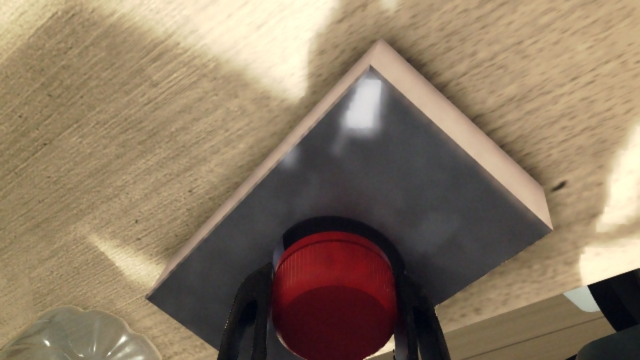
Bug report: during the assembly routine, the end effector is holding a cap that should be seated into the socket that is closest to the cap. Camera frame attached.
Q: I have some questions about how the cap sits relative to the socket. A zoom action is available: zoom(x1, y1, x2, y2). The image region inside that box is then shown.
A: zoom(200, 110, 430, 340)
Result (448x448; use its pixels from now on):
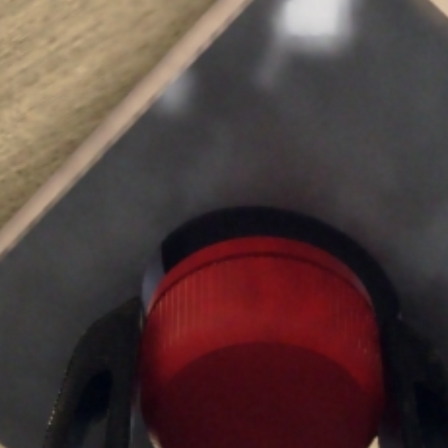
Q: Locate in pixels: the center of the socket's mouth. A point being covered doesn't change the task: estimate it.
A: [269, 315]
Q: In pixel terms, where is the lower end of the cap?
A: [260, 328]
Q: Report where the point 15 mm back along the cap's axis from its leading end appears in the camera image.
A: [262, 410]
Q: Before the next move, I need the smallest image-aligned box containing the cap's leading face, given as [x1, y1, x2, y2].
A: [145, 235, 375, 411]
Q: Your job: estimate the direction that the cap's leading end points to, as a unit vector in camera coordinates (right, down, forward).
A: [0.01, -0.52, 0.85]
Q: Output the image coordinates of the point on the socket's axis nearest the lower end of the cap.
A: [262, 338]
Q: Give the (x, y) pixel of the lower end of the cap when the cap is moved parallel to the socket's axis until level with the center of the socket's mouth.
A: [267, 304]
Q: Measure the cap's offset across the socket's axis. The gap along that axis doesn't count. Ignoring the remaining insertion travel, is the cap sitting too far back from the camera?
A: No.
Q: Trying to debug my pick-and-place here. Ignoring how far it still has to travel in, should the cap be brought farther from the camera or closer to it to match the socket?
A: Farther
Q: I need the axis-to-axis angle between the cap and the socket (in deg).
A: 12°
